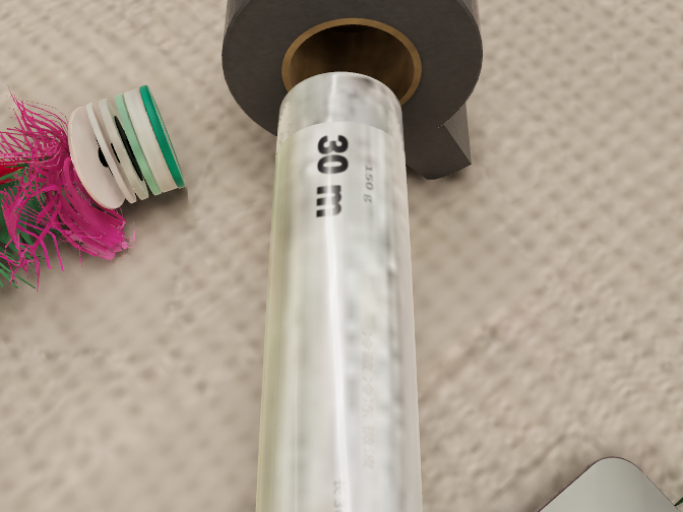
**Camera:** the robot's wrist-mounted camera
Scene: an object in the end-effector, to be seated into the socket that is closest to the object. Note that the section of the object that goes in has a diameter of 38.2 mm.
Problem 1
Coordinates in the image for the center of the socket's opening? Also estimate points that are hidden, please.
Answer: [351, 75]

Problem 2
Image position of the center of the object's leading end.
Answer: [340, 113]

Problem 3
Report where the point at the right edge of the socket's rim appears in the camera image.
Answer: [414, 74]

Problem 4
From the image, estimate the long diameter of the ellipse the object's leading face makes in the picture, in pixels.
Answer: 122 px

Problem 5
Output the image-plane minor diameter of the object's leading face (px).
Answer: 82 px

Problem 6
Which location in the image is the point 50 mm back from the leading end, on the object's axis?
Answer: [339, 260]

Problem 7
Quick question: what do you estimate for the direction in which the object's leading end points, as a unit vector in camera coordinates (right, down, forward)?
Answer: [0.01, -0.92, 0.38]

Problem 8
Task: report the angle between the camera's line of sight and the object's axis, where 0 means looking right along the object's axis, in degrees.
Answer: 50 deg

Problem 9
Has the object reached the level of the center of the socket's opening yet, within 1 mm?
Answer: no

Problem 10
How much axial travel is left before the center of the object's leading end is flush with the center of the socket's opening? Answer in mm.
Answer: 14.9 mm

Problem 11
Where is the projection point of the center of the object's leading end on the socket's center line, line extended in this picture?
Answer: [351, 113]

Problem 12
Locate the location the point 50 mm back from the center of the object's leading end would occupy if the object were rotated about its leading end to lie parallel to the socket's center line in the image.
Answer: [339, 259]

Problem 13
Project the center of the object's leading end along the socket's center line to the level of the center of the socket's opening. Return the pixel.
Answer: [340, 75]

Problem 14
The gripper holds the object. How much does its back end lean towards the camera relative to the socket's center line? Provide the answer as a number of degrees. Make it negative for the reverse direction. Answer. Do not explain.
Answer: -1

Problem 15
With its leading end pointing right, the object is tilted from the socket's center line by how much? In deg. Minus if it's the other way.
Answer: 0
